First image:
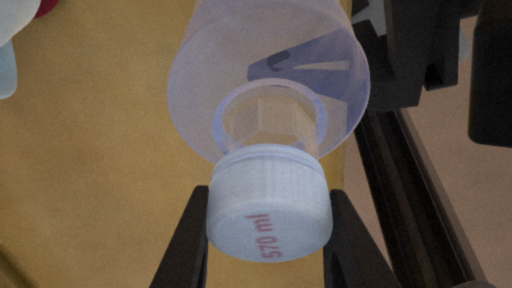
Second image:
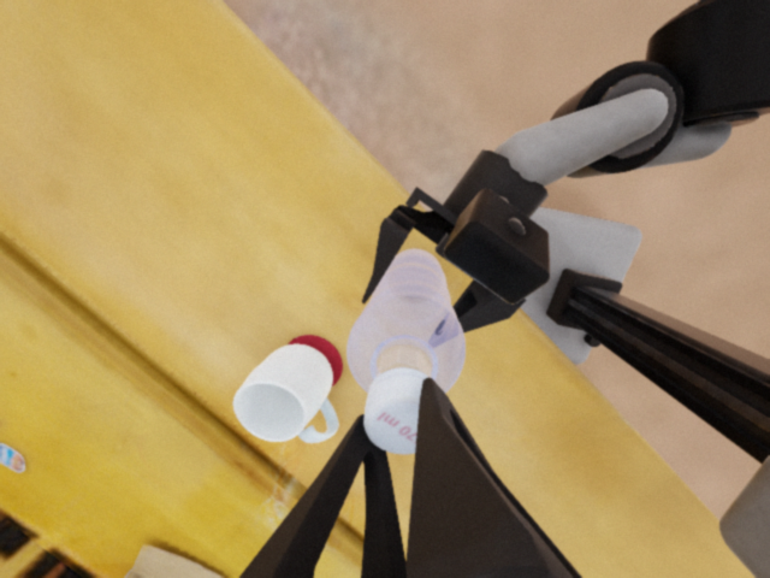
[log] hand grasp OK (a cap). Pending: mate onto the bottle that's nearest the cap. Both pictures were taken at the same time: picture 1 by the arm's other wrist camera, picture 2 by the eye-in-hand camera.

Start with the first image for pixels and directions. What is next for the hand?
Tilt the cap's back end 8° nearer to the camera, pivoting on its leading end. Move the cap 1.2 mm to the right and 2.1 mm nearer to the camera. Then push it straight on.
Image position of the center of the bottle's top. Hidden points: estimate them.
(271, 164)
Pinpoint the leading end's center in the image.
(267, 178)
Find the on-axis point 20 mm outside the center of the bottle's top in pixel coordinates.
(273, 219)
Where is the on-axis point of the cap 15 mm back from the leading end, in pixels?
(268, 225)
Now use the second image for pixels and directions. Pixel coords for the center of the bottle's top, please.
(402, 385)
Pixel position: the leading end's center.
(402, 395)
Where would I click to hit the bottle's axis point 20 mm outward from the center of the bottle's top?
(399, 415)
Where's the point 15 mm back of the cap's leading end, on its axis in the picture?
(403, 421)
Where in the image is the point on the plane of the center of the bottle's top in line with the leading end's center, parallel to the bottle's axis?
(403, 390)
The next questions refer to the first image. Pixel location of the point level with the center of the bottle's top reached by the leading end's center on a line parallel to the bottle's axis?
(267, 170)
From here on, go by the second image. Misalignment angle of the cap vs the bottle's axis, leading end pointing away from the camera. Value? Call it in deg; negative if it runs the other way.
-6
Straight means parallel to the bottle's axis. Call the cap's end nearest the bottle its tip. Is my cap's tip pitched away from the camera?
No.
